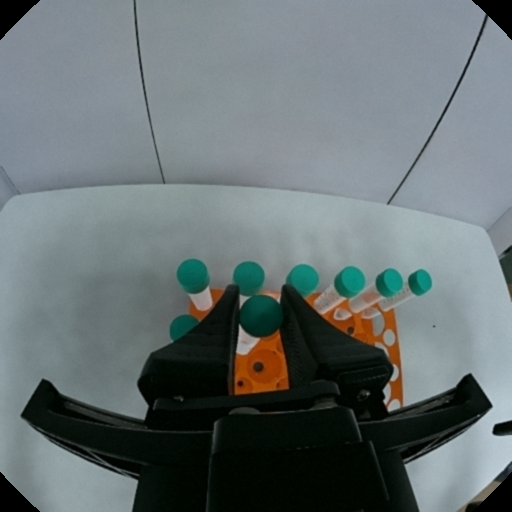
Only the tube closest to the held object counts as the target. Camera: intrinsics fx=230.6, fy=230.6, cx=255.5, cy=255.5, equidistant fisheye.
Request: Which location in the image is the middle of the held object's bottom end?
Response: [260, 317]
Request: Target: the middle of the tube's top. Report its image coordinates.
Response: [247, 331]
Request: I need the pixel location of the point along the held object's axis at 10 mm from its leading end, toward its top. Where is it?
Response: [261, 315]
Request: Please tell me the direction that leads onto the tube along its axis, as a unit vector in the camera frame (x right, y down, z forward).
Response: [-0.10, 0.47, 0.88]
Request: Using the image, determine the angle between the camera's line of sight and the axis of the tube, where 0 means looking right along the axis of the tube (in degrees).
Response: 10.1 deg
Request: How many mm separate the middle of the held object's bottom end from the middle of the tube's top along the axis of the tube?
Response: Hard to tell from nearly end-on: probably 15 to 30 mm. A look from the side would help.
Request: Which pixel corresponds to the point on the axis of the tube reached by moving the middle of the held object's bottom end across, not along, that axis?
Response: [250, 324]
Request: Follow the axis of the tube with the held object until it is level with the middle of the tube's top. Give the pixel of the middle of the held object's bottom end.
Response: [256, 325]
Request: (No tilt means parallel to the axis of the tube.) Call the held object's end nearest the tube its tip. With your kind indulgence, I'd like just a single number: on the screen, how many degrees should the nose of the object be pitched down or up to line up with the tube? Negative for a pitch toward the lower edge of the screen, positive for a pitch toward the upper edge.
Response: -9.9°
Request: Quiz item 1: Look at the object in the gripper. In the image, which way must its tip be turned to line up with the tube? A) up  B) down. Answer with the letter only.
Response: B
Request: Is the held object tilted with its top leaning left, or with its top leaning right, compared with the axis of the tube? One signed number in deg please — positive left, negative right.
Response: +3.6
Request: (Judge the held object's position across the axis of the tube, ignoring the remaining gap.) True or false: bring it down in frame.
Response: True
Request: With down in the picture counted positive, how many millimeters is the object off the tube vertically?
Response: -3.9 mm
